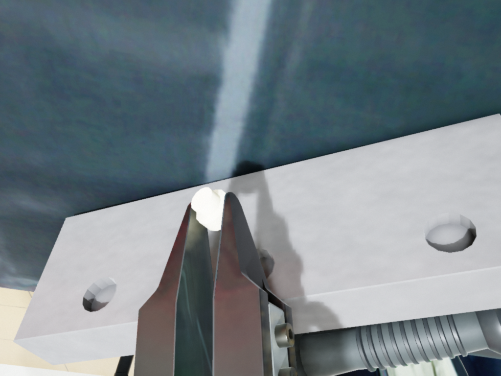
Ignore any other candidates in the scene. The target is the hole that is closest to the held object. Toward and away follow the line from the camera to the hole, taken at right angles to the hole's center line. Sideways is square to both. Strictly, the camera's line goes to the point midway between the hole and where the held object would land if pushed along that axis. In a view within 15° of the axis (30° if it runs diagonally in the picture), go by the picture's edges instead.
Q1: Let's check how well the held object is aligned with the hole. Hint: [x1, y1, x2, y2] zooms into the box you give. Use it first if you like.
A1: [160, 140, 350, 330]
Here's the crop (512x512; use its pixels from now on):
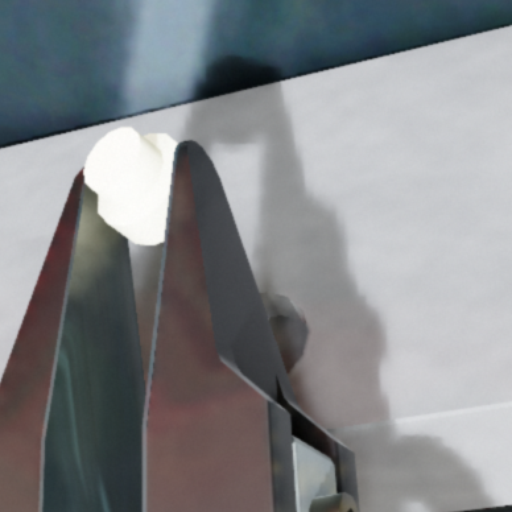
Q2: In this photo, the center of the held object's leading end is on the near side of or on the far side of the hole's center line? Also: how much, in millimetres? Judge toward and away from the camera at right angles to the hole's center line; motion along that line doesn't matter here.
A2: 4.9 mm to the near side
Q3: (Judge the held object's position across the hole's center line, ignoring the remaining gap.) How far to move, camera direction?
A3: 4.9 mm away from the camera.
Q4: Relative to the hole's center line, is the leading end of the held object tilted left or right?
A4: right
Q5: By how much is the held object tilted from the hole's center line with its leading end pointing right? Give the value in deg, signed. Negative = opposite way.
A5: 15
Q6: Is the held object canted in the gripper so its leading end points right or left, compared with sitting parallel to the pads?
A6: right
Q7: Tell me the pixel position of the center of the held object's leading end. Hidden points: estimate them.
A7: [167, 202]
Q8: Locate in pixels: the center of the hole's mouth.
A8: [253, 341]
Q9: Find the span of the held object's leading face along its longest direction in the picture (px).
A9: 104
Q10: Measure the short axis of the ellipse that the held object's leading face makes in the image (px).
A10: 65
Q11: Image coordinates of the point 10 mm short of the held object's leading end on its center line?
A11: [111, 158]
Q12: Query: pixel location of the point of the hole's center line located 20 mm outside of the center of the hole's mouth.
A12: [198, 255]
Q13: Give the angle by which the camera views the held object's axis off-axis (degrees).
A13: 51
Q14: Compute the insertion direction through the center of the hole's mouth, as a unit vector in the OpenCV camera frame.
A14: [0.35, 0.66, 0.67]
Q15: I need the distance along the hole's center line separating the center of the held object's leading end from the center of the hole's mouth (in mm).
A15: 35.2
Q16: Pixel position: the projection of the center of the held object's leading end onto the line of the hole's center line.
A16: [149, 180]
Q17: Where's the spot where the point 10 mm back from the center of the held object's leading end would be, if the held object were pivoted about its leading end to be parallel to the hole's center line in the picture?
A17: [131, 145]
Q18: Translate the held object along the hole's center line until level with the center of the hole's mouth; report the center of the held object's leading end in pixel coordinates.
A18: [270, 363]
